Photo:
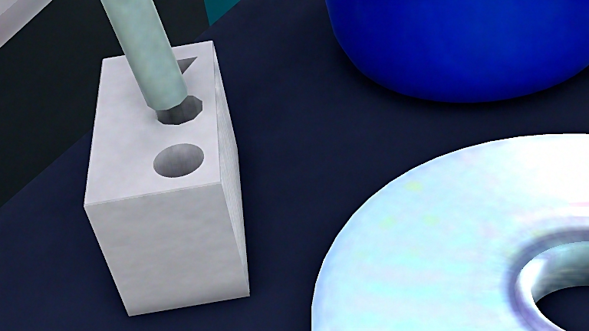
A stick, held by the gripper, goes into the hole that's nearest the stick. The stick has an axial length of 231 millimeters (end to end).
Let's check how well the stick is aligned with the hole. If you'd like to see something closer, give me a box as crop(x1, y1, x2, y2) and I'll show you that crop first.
crop(40, 0, 260, 220)
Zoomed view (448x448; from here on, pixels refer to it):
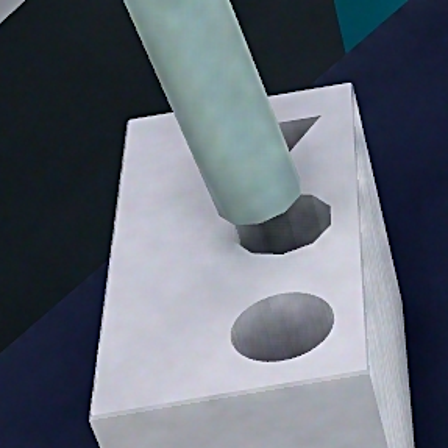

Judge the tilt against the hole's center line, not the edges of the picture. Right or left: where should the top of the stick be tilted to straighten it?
right

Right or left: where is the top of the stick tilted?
left

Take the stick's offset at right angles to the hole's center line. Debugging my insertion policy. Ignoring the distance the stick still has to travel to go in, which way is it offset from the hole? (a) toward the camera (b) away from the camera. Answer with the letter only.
a

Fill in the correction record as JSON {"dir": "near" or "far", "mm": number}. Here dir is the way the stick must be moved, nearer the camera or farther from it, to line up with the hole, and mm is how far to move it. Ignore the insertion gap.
{"dir": "far", "mm": 1.7}

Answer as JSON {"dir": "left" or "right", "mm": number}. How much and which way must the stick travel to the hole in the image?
{"dir": "right", "mm": 2.1}

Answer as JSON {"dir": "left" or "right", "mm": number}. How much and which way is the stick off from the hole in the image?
{"dir": "left", "mm": 2.1}

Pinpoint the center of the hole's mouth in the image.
[282, 223]

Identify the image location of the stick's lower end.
[260, 197]

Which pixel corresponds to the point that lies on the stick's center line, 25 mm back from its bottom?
[200, 54]

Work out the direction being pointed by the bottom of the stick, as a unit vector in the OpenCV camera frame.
[0.23, 0.73, 0.64]

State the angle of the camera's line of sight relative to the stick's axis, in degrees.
57°

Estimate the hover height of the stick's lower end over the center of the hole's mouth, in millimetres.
6.7 mm

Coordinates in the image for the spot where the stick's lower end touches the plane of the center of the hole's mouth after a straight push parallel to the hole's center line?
[270, 233]

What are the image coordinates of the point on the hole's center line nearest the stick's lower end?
[272, 187]
